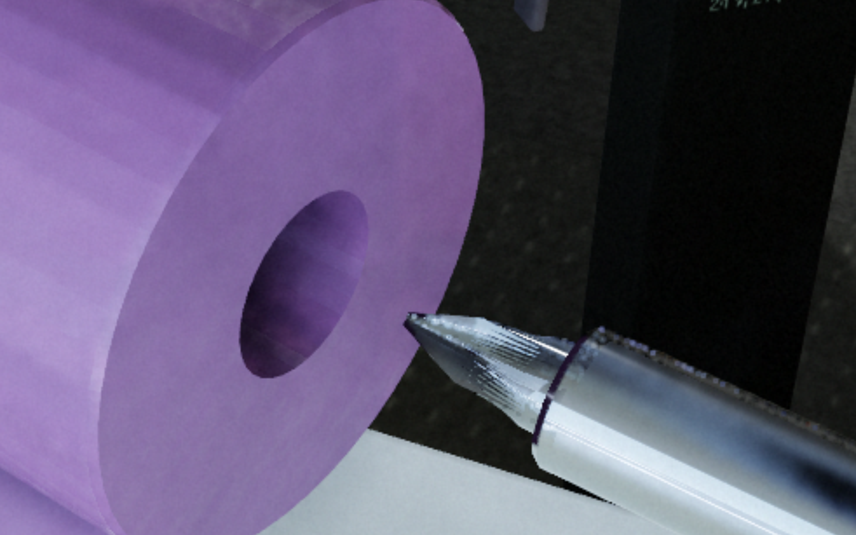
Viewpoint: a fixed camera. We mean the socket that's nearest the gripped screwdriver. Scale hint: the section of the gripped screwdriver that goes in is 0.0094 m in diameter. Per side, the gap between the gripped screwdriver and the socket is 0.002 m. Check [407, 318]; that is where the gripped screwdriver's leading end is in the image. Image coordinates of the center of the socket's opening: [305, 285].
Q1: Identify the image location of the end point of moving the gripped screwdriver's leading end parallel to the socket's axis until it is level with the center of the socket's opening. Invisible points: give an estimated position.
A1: [287, 255]
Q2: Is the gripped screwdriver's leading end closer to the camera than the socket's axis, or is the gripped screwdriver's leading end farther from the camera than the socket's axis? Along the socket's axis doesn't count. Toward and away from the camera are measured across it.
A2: closer
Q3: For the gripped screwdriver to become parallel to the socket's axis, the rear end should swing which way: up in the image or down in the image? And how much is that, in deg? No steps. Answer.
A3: 2.4° down
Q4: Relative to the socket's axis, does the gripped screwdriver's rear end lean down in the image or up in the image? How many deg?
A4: 2.4° up
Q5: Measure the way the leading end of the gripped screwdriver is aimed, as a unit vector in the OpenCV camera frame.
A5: [-0.86, -0.40, 0.33]
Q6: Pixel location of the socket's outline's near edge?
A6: [261, 262]
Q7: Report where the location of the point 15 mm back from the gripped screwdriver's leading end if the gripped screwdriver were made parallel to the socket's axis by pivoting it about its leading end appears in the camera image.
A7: [610, 425]
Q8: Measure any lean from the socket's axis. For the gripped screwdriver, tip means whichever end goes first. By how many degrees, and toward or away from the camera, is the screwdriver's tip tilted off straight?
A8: 8.2 degrees, toward the camera.
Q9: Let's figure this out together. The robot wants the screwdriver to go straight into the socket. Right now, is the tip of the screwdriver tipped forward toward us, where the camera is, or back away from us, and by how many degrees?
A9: Forward toward us, 8.2 degrees.
